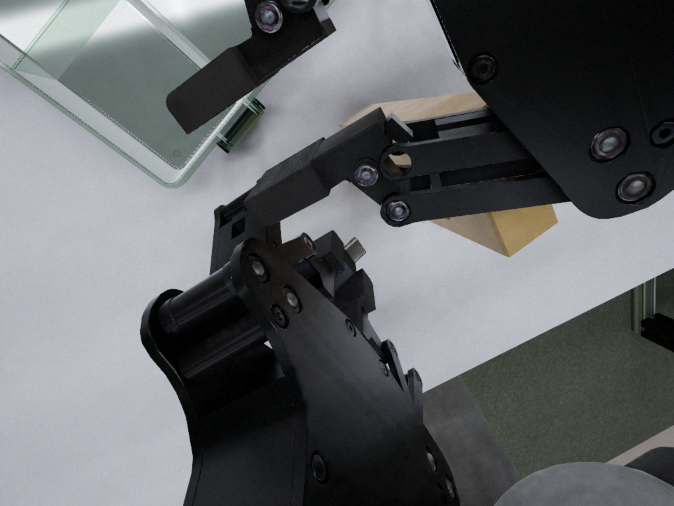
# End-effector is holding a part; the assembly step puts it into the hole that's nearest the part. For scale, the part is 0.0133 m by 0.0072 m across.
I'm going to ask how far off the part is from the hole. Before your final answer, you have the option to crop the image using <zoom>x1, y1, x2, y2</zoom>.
<zoom>270, 130, 460, 320</zoom>
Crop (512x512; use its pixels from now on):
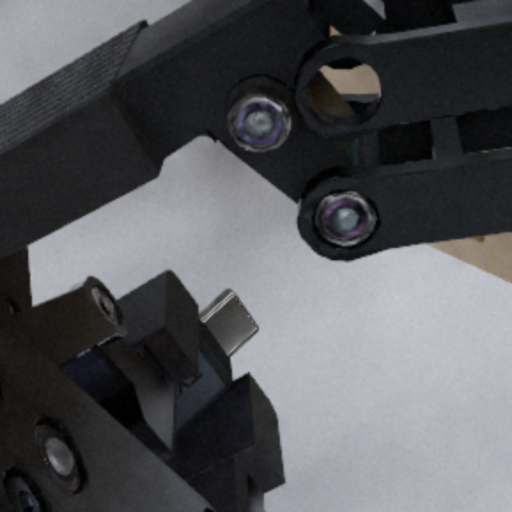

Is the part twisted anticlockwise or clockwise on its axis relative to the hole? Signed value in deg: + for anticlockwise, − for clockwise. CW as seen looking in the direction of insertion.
-2

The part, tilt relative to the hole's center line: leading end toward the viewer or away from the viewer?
away

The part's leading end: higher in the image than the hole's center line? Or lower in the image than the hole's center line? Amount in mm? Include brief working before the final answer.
Leading end at x=243, y=308, hole at x=454, y=200
Gap along the axis ≈ 35.1 mm
Pushed straight in, it lands at x=440, y=171
Its miss has a component of 31.6 px toward the top of the picture
Scale that way ≈ 6.85 px/mm
Offset = 31.6 / 6.85 = 4.6 mm
=> 4.6 mm higher

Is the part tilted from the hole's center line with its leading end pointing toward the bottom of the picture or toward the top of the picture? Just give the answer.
up

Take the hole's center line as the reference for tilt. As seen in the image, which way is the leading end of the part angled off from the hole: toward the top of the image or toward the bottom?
top

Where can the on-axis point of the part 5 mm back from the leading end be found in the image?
x=218, y=331

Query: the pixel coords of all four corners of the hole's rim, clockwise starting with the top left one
x=420, y=154, x=449, y=163, x=489, y=246, x=459, y=233

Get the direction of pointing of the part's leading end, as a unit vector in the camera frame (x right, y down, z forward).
[0.72, -0.66, 0.21]

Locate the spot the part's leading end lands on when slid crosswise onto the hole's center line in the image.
x=260, y=336
